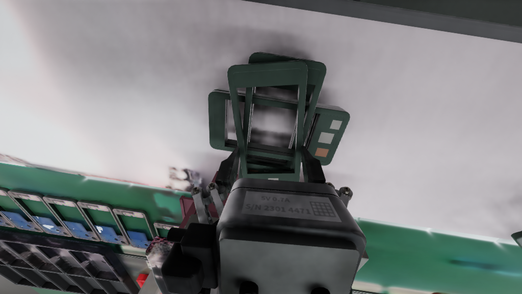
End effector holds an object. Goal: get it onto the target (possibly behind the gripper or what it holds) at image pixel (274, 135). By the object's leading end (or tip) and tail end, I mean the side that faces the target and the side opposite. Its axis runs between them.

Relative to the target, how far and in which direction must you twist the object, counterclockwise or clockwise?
Twist it 11.2° clockwise.
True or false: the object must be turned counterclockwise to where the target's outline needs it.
False
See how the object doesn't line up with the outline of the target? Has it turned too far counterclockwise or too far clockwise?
counterclockwise
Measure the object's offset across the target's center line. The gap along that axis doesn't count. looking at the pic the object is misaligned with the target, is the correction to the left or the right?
to the right
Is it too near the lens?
No
